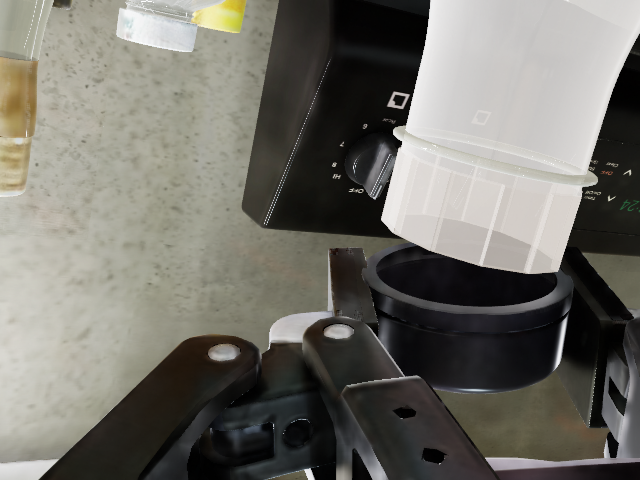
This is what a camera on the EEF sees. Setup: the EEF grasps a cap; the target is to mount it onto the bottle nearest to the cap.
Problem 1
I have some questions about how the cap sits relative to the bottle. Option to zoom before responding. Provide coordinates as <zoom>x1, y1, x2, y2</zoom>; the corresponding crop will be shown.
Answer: <zoom>290, 80, 640, 430</zoom>
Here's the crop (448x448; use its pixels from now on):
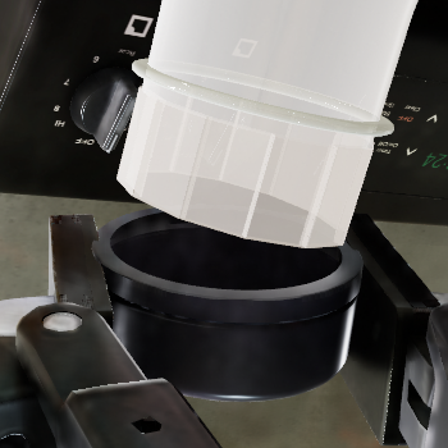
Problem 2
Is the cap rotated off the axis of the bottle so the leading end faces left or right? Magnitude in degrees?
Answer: Left, 11.4°
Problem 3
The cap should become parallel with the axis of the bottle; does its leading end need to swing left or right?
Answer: Right
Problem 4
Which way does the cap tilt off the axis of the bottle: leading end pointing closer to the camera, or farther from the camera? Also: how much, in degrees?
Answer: Closer, 6.3°
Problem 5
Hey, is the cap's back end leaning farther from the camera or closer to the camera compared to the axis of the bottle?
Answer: Farther
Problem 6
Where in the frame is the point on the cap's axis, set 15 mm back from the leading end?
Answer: (219, 332)
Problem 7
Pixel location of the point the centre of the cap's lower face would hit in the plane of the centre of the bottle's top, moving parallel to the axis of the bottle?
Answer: (235, 205)
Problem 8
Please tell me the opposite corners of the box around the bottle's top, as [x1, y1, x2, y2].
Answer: [118, 169, 345, 248]
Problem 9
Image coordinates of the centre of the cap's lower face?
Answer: (224, 244)
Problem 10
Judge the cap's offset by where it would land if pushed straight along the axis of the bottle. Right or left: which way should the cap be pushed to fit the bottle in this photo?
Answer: It should be pushed to the left.
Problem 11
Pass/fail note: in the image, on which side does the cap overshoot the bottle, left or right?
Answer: Right
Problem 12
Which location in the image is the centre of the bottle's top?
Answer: (230, 205)
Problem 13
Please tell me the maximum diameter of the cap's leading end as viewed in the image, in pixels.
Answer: 273 px
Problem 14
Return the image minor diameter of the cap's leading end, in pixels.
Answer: 94 px
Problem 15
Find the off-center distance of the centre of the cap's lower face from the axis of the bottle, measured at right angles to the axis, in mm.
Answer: 0.9 mm
